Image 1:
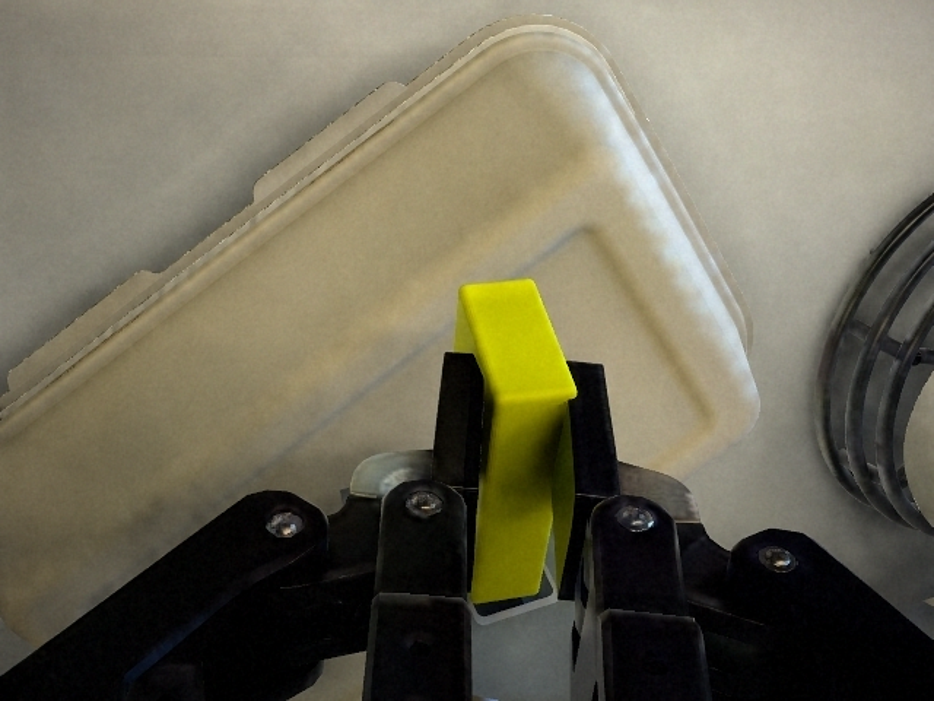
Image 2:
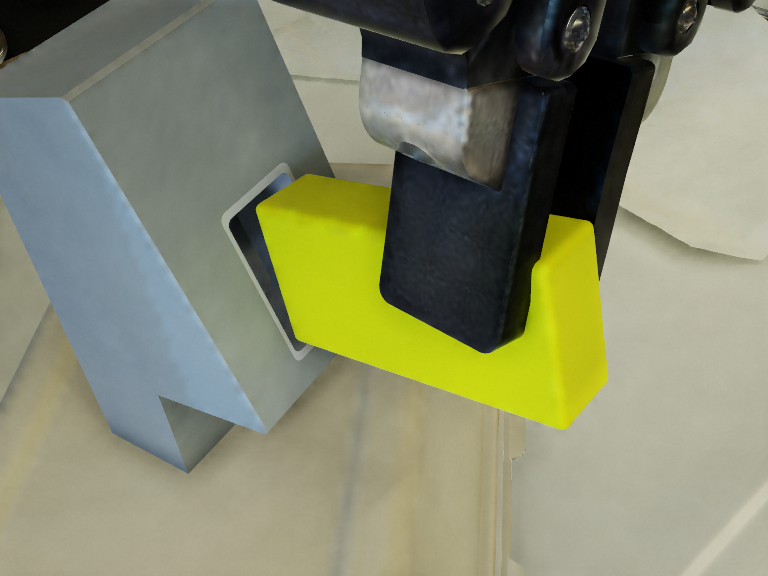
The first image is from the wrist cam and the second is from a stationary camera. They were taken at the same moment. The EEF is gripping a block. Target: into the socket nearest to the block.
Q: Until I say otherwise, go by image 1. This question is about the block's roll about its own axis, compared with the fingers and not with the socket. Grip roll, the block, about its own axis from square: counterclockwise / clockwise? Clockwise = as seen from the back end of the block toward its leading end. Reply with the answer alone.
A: Counterclockwise
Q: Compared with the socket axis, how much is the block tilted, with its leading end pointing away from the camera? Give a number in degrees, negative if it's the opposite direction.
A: -3.6
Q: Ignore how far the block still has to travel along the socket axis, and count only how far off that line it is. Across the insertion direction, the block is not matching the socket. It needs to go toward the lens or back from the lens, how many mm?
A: Back from the lens, 2 mm.
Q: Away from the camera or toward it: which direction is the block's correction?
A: Away from the camera.
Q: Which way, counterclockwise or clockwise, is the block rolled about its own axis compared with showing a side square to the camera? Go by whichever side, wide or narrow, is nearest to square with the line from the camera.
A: Counterclockwise
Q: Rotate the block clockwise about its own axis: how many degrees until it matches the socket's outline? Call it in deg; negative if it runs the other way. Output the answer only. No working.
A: -8.6
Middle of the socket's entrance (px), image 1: (488, 542)
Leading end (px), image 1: (488, 542)
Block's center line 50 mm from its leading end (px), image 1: (511, 369)
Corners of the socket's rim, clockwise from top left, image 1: (426, 493), (497, 473), (555, 594), (479, 618)
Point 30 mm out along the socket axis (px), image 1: (499, 454)
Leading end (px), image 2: (300, 257)
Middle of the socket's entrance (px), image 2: (291, 264)
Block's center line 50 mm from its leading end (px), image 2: (530, 317)
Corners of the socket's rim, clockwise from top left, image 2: (226, 222), (285, 169), (347, 299), (297, 354)
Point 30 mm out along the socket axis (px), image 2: (416, 286)
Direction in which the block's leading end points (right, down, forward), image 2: [-0.75, -0.20, 0.63]
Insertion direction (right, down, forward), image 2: [-0.75, -0.14, 0.65]
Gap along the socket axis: 0.002 m
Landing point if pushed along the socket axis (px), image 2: (291, 256)
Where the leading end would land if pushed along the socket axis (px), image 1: (487, 548)
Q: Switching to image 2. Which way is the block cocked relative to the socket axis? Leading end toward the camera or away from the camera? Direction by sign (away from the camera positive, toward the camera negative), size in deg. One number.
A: -0.8
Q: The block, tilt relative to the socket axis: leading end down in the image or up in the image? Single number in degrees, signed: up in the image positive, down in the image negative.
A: 3.5
